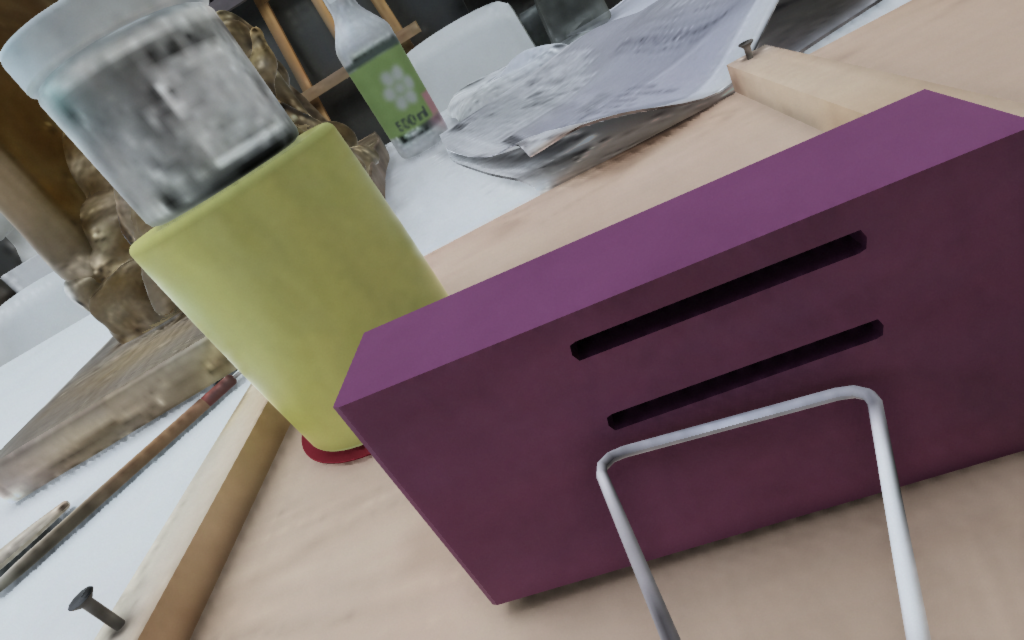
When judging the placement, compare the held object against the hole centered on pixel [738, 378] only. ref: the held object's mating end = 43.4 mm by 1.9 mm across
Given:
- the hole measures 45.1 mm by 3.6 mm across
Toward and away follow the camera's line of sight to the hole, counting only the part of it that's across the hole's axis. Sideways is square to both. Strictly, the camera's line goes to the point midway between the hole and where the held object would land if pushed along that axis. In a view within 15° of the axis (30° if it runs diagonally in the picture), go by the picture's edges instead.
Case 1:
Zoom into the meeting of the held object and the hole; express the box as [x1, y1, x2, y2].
[390, 100, 930, 640]
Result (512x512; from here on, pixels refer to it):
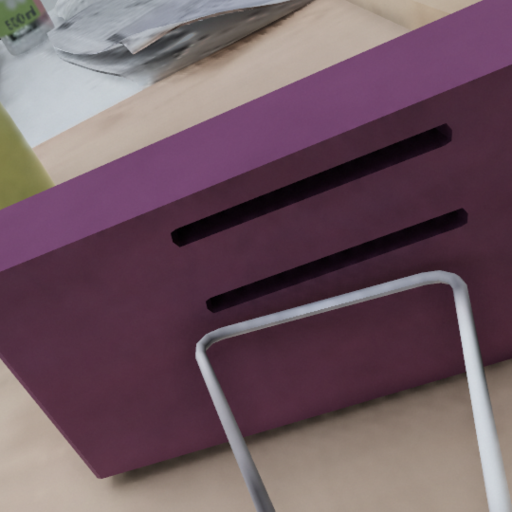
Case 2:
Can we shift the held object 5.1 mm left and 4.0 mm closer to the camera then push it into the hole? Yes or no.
No. That move goes the wrong way. Swing the held object's back end 12° farther from the camera, pivoting on its leading end. Roll it 3° counterclockwise, as seen from its back end. Shift the held object 5.1 mm right and 4.0 mm closer to the camera. Then push it straight in.
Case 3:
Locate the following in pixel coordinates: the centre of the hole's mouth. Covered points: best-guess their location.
(330, 263)
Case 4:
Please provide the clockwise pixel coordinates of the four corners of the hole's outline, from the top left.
(203, 300), (466, 206), (469, 223), (210, 314)
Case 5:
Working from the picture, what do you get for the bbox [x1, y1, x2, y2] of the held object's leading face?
[203, 269, 441, 335]
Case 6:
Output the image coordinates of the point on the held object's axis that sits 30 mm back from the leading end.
(368, 428)
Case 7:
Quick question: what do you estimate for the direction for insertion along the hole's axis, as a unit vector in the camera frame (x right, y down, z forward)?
[0.01, -0.51, 0.86]
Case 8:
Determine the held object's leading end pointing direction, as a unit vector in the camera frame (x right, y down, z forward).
[0.12, -0.34, 0.93]
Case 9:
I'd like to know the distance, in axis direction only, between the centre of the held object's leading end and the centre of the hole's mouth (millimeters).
3.5 mm
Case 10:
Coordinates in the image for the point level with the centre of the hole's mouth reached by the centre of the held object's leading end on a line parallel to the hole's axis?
(310, 291)
